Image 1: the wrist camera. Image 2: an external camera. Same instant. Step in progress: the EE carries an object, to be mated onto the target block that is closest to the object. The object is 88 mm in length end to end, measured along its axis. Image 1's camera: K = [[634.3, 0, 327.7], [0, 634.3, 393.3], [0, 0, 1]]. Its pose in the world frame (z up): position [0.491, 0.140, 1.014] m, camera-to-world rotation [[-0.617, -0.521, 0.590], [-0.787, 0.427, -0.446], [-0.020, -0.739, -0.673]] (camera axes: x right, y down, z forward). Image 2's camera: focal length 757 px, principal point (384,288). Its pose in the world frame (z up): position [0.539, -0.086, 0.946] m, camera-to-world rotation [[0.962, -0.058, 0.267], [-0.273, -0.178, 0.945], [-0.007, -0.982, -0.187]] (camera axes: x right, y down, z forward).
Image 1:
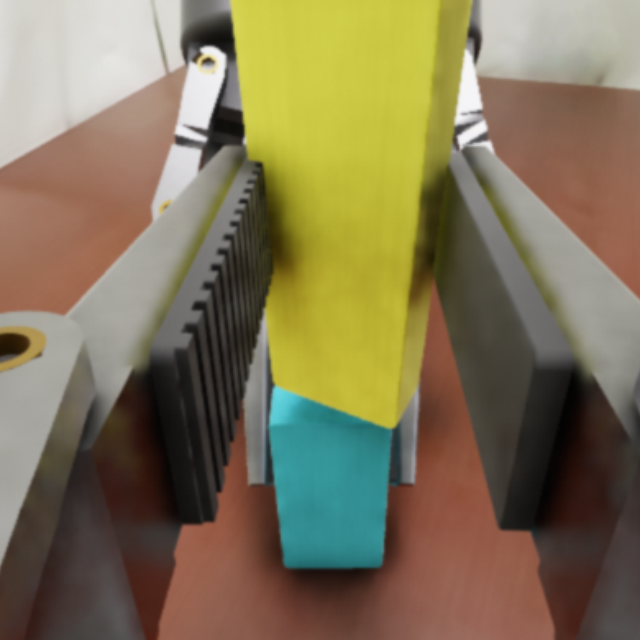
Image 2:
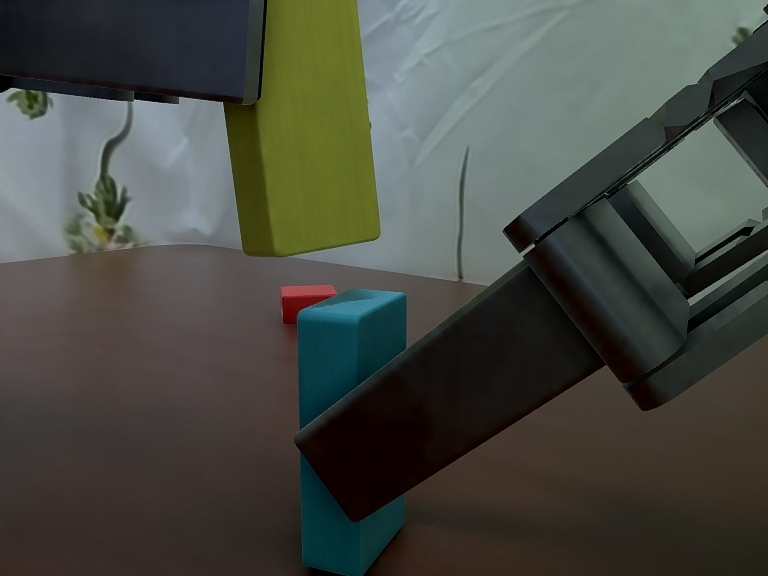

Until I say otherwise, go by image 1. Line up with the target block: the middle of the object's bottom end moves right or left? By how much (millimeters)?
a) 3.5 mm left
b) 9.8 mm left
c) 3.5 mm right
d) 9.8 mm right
a
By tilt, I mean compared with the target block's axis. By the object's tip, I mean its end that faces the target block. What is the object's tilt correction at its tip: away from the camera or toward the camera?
The tip needs 6° toward the camera.
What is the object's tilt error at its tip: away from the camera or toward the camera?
The tip is off by 6° away from the camera.
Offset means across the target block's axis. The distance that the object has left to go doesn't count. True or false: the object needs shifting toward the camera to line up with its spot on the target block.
False
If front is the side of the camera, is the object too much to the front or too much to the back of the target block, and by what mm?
Too much to the front, 8.0 mm.
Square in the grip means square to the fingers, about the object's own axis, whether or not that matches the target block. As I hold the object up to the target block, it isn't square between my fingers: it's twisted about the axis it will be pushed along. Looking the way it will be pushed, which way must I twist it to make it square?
Counterclockwise
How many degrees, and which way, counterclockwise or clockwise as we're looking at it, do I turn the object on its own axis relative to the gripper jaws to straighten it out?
25 degrees counterclockwise
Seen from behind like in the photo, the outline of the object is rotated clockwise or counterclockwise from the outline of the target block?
clockwise
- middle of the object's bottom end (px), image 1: (345,388)
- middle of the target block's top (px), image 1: (329,402)
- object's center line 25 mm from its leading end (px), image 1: (346,296)
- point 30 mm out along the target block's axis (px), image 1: (327,295)
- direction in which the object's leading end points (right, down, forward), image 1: [0.01, 0.67, 0.74]
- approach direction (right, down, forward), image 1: [0.02, 0.74, 0.67]
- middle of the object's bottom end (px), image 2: (314,248)
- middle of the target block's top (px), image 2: (355,300)
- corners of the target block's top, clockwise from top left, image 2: (295,310), (351,287), (408,291), (359,316)
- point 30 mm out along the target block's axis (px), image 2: (353,163)
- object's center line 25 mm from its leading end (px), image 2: (300,132)
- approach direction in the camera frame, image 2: [0.01, 0.98, 0.19]
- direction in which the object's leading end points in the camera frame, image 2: [0.10, 0.98, 0.16]
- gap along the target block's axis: 11.7 mm
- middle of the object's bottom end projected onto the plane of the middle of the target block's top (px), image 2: (315,300)
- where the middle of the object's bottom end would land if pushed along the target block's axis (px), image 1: (345,426)
